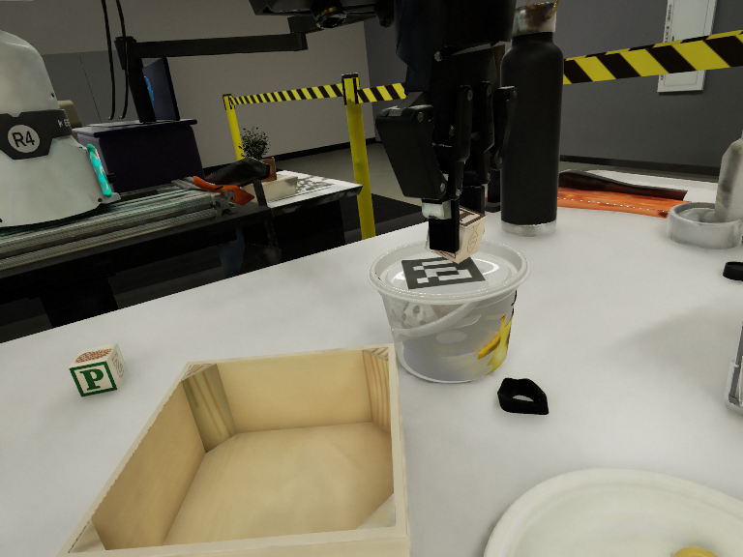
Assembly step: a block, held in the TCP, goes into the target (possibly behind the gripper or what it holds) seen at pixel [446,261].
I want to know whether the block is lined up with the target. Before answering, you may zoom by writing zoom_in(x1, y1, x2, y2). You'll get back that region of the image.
zoom_in(290, 160, 570, 440)
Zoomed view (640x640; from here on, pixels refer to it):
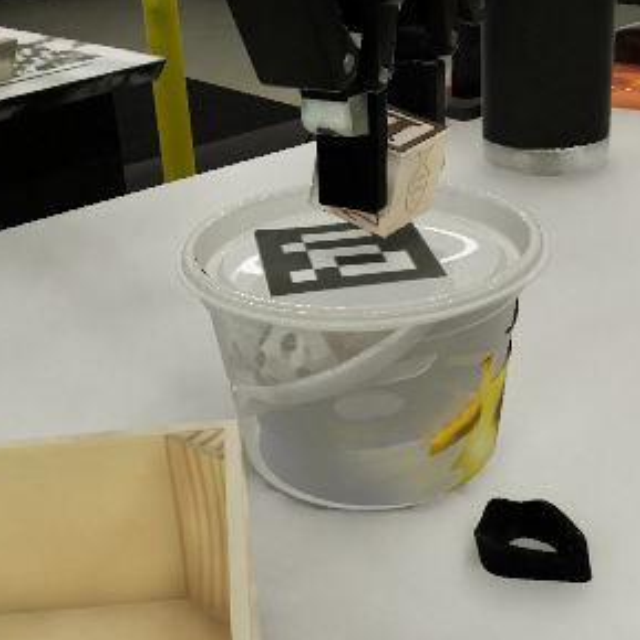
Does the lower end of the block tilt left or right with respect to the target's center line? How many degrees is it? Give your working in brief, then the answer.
Lower end at [370, 207]
10 mm back along its center line: [375, 179]
If it were straight, that would be at [368, 177]
The difference has a component of 6.5 px right
At about 3.17 px/mm, that's 6.5 / 3.17 = 2.1 mm
Its back end leans asin(2.1 / 10) = 12° that way, so its lower end points left
So: 12° left
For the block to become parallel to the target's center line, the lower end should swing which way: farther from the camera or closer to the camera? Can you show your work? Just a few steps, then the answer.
Lower end at [370, 207]
10 mm back along its center line: [375, 179]
If it were straight, that would be at [368, 177]
The difference has a component of 1.3 px closer to the camera
At about 1.01 px/mm, that's 1.3 / 1.01 = 1.3 mm
Its back end leans asin(1.3 / 10) = 7° that way, so its lower end points farther from the camera
So: Closer
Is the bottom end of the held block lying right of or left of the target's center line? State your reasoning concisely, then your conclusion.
Lower end at [370, 207], target at [357, 233]
Gap along the axis ≈ 9.1 mm
Pushed straight in, it lands at [371, 232]
Its miss has a component of 14.1 px right
Scale that way ≈ 3.08 px/mm
Offset = 14.1 / 3.08 = 4.6 mm
So: Right
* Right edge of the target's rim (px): [528, 224]
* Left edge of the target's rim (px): [195, 241]
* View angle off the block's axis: 63°
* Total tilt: 14°
